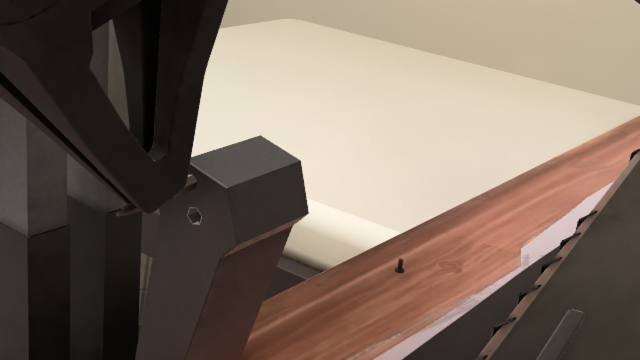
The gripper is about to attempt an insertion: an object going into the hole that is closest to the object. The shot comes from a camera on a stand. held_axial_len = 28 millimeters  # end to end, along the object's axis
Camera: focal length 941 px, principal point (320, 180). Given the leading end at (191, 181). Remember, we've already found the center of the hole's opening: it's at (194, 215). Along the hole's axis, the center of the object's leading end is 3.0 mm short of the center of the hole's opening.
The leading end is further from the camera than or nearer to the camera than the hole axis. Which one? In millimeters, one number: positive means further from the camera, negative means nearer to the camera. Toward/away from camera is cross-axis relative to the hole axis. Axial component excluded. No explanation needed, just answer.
-7.0

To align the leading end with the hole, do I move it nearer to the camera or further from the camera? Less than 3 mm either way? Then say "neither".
further

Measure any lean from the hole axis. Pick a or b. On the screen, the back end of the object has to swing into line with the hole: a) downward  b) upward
b

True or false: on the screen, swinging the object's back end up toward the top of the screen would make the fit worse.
False

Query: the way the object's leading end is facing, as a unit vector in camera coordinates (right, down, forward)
[0.56, -0.30, 0.77]

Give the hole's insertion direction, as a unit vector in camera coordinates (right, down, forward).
[0.58, -0.24, 0.78]

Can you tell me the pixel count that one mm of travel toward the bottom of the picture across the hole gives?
3.5

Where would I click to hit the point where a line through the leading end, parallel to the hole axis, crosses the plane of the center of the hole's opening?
(199, 178)

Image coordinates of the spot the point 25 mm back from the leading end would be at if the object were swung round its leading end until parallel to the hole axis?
(123, 204)

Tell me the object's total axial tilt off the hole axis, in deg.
4°
